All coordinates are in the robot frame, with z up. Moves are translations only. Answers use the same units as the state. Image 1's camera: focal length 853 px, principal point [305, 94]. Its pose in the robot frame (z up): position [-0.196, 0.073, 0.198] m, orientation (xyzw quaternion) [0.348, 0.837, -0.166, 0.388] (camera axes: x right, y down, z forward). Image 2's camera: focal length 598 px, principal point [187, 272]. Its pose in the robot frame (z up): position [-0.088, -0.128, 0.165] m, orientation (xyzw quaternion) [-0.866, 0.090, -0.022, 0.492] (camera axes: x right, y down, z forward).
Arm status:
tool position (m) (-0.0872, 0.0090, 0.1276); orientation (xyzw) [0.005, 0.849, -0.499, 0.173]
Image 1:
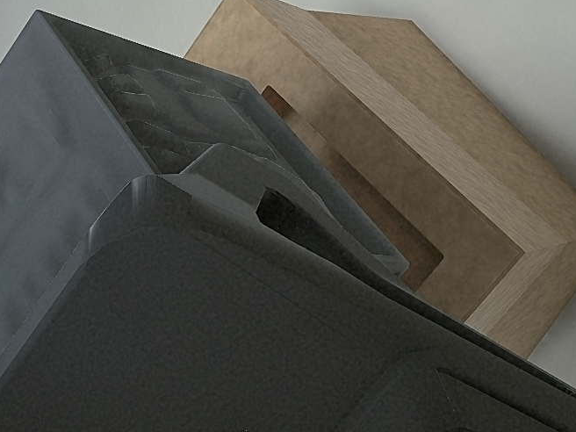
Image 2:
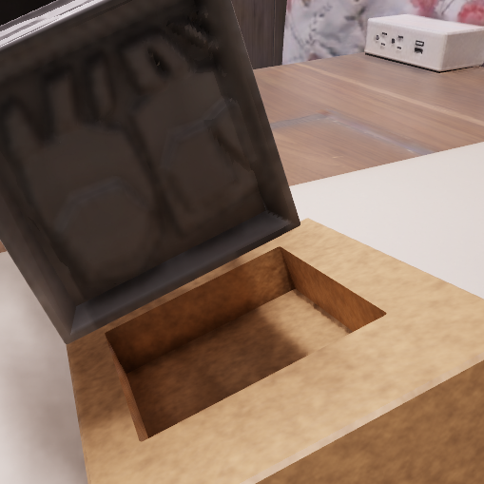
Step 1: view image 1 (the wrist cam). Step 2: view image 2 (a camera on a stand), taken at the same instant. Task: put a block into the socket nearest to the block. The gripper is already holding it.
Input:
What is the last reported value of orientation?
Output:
[0.005, 0.849, -0.499, 0.173]
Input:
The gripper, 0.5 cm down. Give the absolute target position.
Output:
(-0.0872, 0.0090, 0.1226)
